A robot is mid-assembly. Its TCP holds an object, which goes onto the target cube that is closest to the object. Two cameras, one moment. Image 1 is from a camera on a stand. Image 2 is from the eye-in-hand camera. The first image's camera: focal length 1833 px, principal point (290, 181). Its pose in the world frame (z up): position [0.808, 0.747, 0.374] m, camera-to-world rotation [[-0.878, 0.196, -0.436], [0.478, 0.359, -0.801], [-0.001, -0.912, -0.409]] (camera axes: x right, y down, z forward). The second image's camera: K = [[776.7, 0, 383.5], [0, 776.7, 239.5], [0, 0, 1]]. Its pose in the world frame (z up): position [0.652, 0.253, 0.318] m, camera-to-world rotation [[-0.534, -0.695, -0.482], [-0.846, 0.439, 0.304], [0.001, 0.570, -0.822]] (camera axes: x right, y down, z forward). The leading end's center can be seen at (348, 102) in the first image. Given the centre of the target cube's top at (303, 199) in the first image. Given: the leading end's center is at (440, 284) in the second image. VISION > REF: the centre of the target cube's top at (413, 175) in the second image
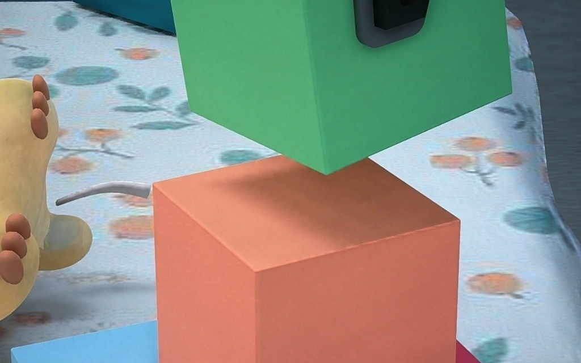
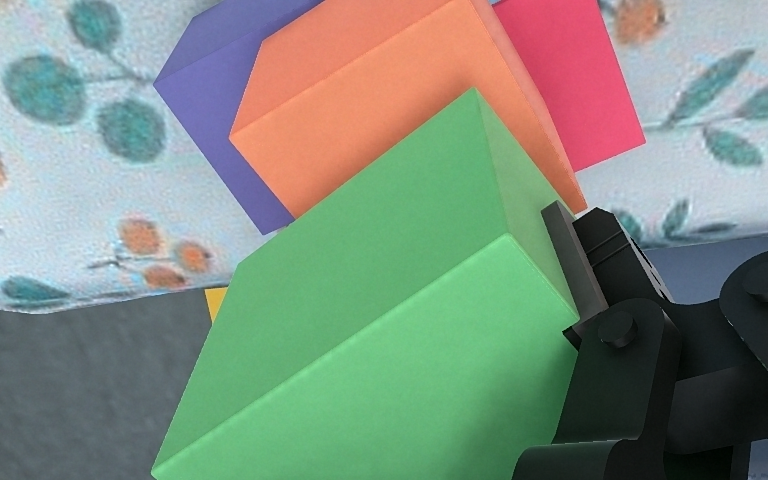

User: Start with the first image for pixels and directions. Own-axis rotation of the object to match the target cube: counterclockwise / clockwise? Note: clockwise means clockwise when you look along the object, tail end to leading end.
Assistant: Clockwise
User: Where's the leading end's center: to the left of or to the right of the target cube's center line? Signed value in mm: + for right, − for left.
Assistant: 13.5
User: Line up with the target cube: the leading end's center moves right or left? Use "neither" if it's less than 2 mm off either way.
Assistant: Left
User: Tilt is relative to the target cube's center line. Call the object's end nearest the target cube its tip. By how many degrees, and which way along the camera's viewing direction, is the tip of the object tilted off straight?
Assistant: 2° away from the camera
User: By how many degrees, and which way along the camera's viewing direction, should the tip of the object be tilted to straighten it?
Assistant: 2° toward the camera
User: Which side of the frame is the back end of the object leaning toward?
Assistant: Left
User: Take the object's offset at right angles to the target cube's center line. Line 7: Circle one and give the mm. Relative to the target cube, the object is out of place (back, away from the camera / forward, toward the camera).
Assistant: Back, away from the camera, 5.3 mm
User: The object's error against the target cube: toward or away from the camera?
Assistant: Away
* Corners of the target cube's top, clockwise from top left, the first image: (150, 181), (344, 139), (463, 219), (254, 270)
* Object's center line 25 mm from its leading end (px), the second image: (444, 343)
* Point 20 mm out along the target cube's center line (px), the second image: (416, 216)
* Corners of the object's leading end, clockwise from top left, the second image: (236, 264), (473, 84), (643, 304), (414, 440)
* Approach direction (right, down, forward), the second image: [0.00, -0.57, 0.82]
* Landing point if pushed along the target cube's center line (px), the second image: (434, 217)
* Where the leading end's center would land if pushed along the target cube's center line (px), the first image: (347, 193)
